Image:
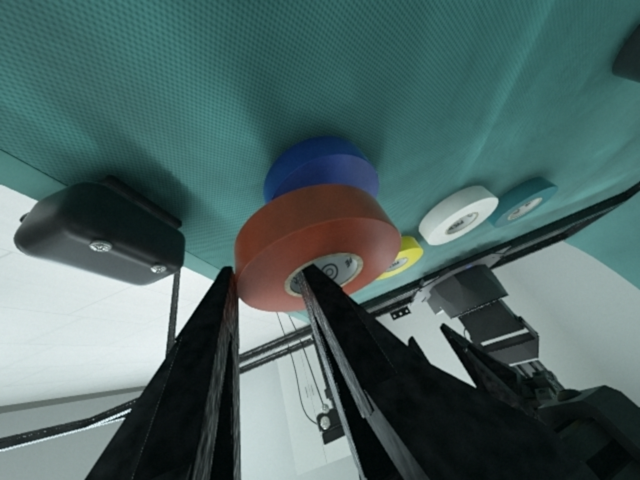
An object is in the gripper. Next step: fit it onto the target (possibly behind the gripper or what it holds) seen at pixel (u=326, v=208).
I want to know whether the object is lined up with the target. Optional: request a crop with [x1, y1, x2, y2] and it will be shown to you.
[80, 20, 410, 350]
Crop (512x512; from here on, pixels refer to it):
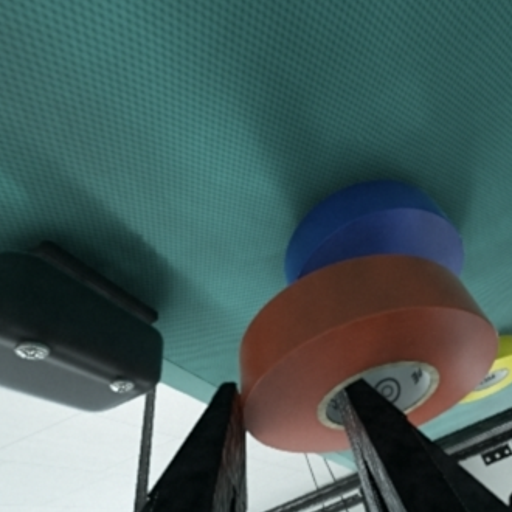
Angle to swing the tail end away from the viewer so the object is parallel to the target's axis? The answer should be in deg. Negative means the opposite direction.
3
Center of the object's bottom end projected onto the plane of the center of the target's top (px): (340, 290)
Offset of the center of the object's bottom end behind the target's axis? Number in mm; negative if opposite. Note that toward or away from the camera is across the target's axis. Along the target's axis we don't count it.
-10.8
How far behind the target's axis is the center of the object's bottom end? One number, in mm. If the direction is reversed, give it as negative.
-10.8
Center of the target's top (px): (382, 292)
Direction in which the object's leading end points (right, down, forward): [-0.29, -0.76, 0.58]
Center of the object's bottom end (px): (362, 349)
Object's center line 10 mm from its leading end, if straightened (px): (372, 375)
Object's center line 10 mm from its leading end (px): (371, 374)
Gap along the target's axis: 28.7 mm
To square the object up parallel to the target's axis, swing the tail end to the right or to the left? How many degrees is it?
1 degree right
